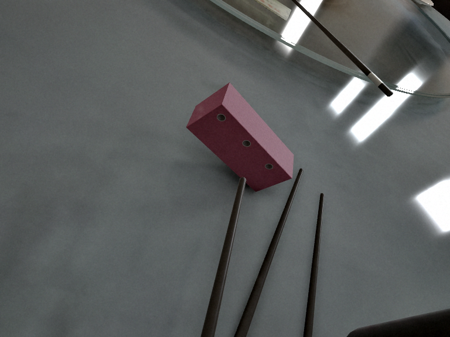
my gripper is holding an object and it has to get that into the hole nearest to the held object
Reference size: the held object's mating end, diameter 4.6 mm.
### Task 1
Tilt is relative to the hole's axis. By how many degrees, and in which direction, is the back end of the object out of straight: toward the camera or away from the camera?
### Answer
4°, toward the camera
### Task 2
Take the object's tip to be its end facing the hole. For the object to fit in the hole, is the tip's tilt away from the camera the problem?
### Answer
Yes
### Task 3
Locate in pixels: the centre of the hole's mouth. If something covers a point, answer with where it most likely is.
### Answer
(246, 143)
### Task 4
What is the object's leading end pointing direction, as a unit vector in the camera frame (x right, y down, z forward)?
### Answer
[0.20, -0.67, 0.71]
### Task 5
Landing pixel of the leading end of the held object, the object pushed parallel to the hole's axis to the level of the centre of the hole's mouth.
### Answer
(250, 144)
